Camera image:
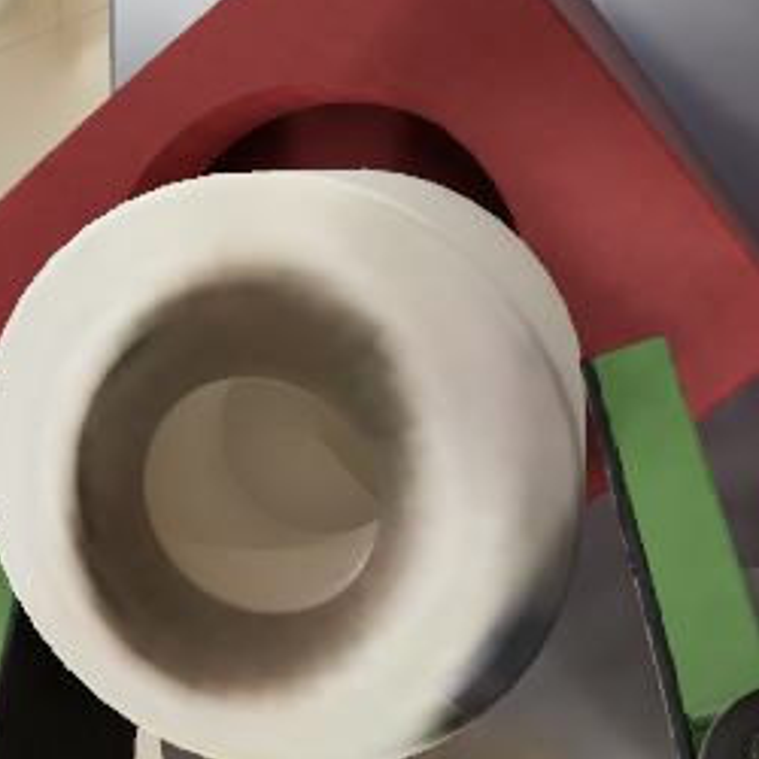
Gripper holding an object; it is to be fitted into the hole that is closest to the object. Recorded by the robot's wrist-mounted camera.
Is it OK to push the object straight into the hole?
Not yet. Swing the object's tail end 5° up in the image, pivoting on its leading end. Shift the object 12.7 mm up in the image and 4.6 mm away from the camera. Then push it straight in.
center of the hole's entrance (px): (304, 310)
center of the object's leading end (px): (359, 394)
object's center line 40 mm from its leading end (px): (276, 479)
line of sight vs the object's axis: 16°
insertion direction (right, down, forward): [0.19, 0.02, 0.98]
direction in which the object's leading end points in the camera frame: [0.14, -0.06, 0.99]
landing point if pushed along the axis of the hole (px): (367, 390)
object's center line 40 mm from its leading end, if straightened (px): (256, 447)
